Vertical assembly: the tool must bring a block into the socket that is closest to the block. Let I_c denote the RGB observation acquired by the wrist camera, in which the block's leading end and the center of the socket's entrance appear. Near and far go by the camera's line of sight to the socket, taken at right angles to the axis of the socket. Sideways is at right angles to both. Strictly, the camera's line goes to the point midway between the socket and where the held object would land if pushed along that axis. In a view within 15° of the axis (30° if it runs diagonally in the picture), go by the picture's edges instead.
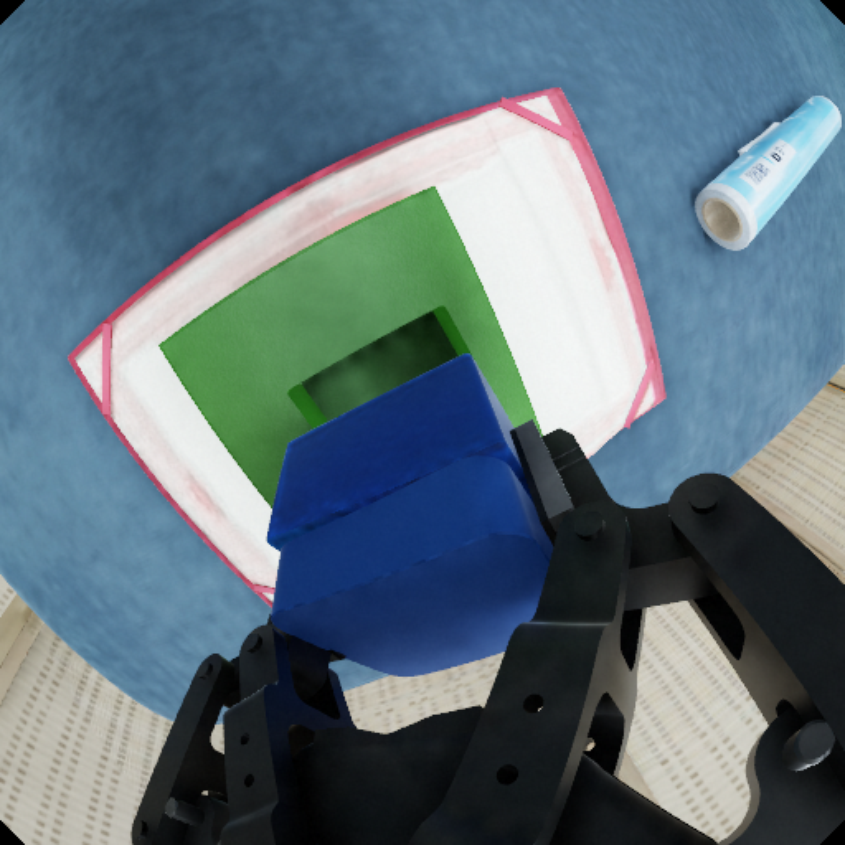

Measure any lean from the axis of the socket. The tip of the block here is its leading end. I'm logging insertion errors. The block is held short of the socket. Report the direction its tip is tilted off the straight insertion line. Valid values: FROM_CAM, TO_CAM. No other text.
TO_CAM

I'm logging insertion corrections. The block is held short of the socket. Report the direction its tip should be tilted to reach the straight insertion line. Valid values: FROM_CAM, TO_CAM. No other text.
FROM_CAM

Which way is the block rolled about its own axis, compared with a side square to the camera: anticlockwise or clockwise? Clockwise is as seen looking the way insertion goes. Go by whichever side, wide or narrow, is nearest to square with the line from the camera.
Anticlockwise

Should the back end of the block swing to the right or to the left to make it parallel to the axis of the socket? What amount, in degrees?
Right, 12°

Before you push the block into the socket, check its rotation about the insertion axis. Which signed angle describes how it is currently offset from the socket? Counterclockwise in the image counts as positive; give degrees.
+3°

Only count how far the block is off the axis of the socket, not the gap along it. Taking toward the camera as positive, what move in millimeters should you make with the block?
4.8 mm

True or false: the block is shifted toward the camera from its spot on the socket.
False

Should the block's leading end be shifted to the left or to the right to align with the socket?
Right

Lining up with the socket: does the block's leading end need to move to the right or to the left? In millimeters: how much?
Right, 2.6 mm

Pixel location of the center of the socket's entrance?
(406, 413)

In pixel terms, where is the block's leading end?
(421, 459)

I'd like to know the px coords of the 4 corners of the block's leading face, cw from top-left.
(287, 441), (479, 344), (538, 472), (382, 536)

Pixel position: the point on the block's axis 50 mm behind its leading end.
(440, 598)

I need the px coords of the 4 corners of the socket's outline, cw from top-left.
(286, 390), (452, 300), (511, 433), (368, 512)

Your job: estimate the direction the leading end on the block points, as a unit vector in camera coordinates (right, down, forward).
[-0.09, -0.61, 0.79]

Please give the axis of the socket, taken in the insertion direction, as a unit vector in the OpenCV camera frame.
[-0.21, -0.35, 0.91]

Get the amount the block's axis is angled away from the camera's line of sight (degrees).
43°

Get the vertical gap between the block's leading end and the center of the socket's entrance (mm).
29.5 mm

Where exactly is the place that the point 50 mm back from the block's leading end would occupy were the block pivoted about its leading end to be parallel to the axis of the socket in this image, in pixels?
(468, 557)

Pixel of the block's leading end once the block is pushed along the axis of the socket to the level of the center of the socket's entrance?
(406, 426)

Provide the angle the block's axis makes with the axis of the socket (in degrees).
18°
